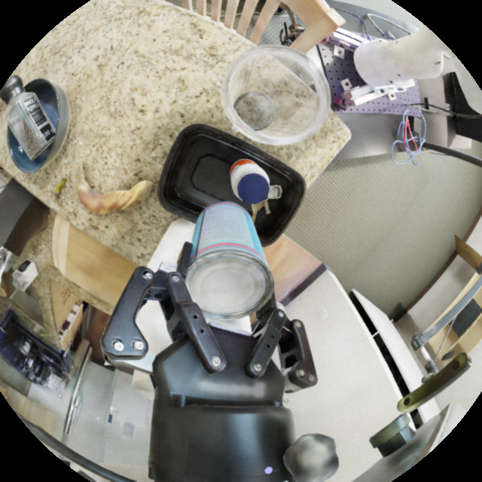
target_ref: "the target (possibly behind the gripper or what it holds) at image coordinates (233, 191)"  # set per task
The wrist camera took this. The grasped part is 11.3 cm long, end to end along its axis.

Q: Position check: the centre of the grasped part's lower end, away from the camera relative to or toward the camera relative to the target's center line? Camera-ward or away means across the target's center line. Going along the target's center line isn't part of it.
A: Away

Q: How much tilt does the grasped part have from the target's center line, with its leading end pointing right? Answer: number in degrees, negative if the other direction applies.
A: 0
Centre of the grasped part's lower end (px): x=224, y=227
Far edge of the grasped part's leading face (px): x=227, y=251
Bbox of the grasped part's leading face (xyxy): [196, 200, 252, 251]
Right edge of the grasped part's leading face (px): x=252, y=225
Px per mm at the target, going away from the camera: 0.6
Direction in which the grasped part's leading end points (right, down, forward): [-0.09, -0.50, 0.86]
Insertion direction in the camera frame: [-0.09, -0.51, 0.86]

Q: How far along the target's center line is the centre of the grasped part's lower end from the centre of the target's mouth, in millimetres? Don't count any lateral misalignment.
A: Unclear at this size: probably 50 to 82 mm. A closer look would settle it.
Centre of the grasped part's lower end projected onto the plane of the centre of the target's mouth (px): x=223, y=207
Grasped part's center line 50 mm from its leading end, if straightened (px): x=225, y=249
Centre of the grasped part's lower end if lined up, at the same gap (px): x=235, y=207
